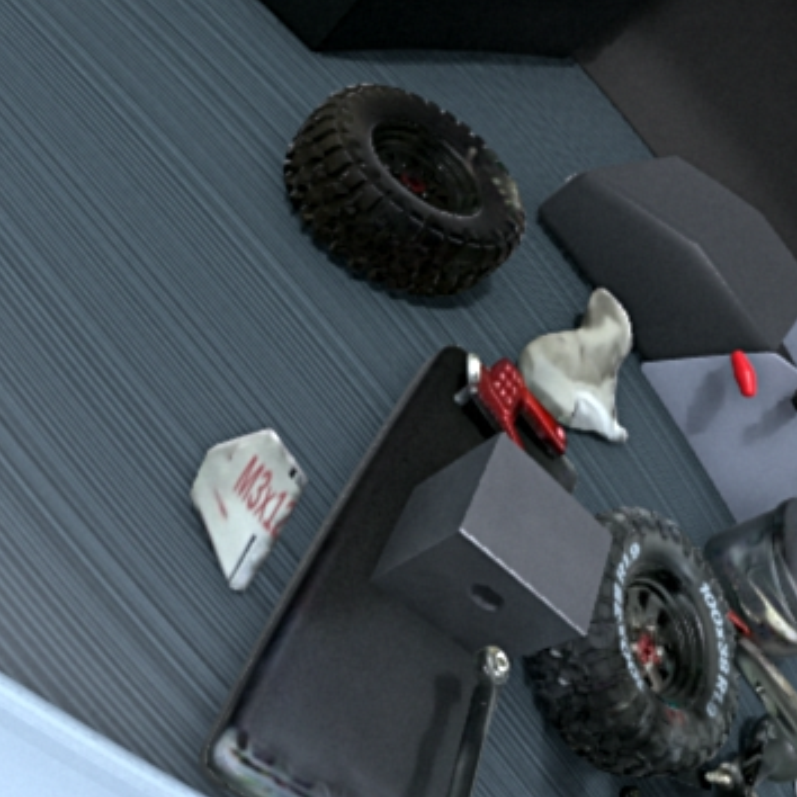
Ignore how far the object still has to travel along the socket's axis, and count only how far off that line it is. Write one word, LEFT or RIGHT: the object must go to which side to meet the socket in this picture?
LEFT
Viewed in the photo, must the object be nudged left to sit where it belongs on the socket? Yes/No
Yes
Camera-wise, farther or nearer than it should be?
Nearer
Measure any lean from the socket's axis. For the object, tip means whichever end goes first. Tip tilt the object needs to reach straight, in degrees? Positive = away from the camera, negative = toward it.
-7°
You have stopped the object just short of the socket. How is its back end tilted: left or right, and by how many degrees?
Right, 4°
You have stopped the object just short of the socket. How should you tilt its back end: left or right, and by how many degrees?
Left, 4°
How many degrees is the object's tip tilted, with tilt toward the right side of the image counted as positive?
-4°
